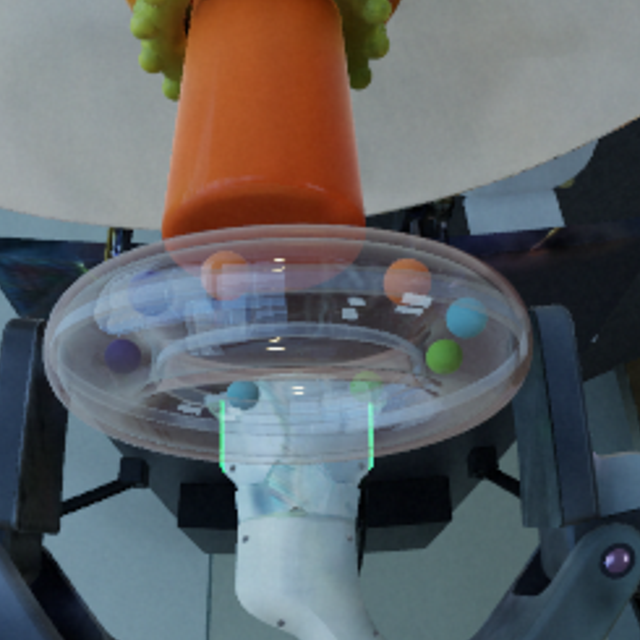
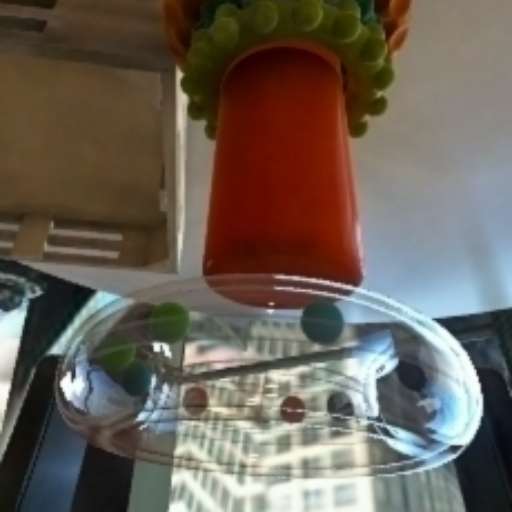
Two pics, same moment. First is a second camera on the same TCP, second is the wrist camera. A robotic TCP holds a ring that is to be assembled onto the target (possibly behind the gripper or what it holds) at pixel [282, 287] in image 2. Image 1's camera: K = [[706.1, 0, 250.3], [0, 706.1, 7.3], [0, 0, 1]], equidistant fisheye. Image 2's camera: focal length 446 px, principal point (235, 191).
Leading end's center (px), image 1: (287, 317)
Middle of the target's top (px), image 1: (263, 250)
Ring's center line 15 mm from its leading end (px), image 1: (288, 394)
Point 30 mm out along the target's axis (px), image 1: (261, 394)
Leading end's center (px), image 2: (262, 346)
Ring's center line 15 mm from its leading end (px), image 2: (261, 418)
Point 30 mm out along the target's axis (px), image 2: (283, 424)
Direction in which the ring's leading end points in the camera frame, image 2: [0.06, -0.78, 0.62]
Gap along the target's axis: 1.45 cm
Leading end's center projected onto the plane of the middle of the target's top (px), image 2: (263, 286)
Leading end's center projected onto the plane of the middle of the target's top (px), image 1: (287, 251)
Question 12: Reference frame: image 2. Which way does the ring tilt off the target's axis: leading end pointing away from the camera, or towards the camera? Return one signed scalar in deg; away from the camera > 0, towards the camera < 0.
5
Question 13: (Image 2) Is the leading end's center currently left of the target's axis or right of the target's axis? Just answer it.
Left
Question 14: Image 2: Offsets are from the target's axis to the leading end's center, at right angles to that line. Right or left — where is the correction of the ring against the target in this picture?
Right
